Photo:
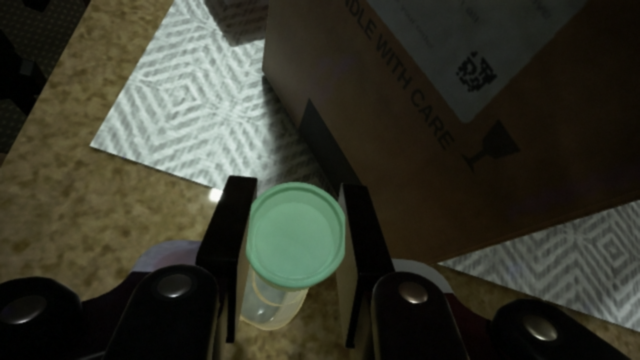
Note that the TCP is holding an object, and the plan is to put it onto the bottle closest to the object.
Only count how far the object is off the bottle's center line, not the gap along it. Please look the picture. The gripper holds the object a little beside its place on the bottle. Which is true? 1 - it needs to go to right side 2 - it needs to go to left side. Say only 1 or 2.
1

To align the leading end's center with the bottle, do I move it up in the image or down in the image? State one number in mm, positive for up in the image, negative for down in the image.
-6

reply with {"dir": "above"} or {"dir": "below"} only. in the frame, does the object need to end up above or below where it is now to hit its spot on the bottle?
{"dir": "below"}

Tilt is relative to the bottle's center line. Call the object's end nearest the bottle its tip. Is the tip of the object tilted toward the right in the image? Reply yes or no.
yes

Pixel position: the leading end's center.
(291,246)

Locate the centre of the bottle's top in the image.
(283,274)

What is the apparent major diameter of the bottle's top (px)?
60

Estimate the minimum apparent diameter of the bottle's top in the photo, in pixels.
57

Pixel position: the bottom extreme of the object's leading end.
(290,291)

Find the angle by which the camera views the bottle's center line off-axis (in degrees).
9.7

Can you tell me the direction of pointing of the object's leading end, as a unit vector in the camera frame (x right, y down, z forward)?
[-0.12, 0.34, 0.93]

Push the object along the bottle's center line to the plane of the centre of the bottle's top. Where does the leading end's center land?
(281,257)
